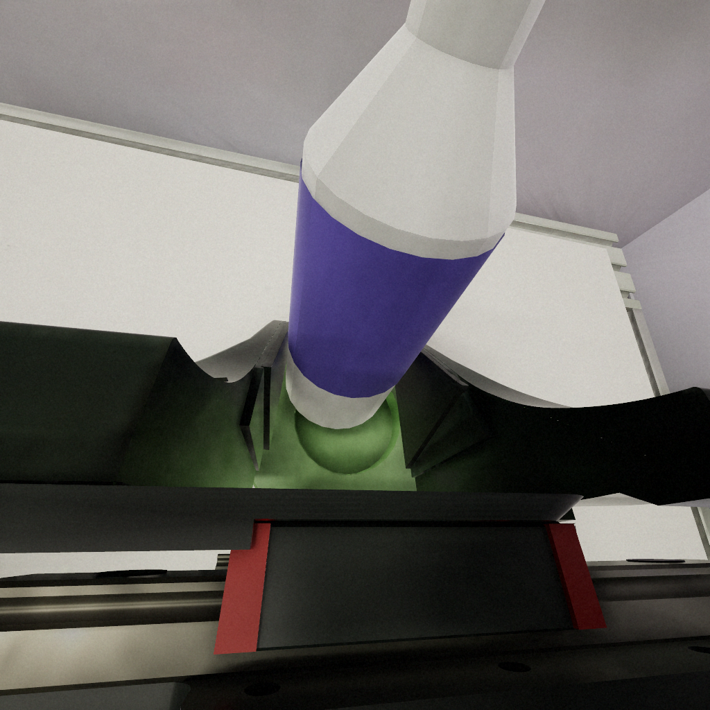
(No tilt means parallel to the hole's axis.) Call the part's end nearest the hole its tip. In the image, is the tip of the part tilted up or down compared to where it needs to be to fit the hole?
down
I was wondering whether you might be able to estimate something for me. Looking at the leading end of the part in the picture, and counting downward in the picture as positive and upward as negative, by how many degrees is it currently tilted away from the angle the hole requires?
+11°
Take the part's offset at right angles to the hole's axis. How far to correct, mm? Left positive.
-8.0 mm
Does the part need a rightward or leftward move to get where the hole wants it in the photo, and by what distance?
Rightward, 8.0 mm
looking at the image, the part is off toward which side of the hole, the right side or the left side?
the left side
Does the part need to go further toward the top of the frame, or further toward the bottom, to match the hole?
Further toward the bottom
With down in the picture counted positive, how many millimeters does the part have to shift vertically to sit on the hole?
16.4 mm
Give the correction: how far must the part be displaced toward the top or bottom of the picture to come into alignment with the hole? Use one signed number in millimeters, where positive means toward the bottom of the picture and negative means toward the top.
+16.4 mm
